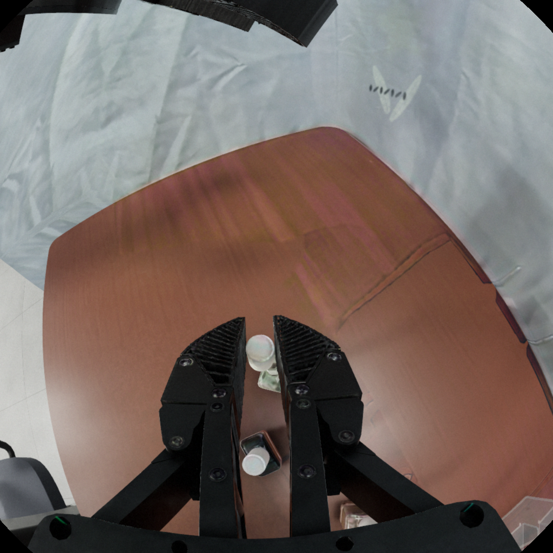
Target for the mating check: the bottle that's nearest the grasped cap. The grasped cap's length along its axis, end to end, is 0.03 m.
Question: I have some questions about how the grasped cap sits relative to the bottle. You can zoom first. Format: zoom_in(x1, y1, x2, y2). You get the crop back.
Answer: zoom_in(210, 300, 310, 400)
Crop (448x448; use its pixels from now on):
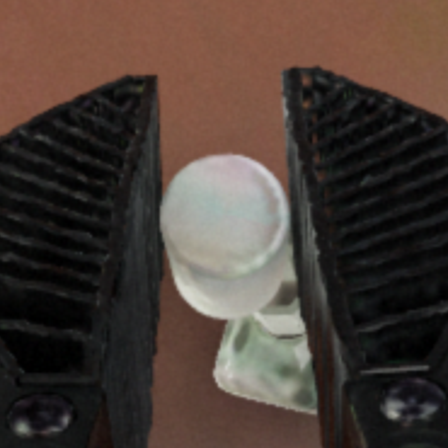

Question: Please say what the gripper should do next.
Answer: Swing the grasped cap's top 5.5 degrees left, pivoting on its bottom. Shift the grasped cap 6.0 mm right. Then push it straight on.

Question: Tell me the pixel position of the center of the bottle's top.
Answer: [276, 279]

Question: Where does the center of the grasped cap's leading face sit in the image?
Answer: [228, 265]

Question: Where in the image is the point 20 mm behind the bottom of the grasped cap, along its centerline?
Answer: [226, 232]

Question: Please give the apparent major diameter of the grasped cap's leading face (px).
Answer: 112 px

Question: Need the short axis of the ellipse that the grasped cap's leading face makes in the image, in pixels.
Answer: 106 px

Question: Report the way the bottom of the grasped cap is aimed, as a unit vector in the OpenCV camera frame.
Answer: [-0.04, 0.51, 0.86]

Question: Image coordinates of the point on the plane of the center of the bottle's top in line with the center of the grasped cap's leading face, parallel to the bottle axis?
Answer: [238, 280]
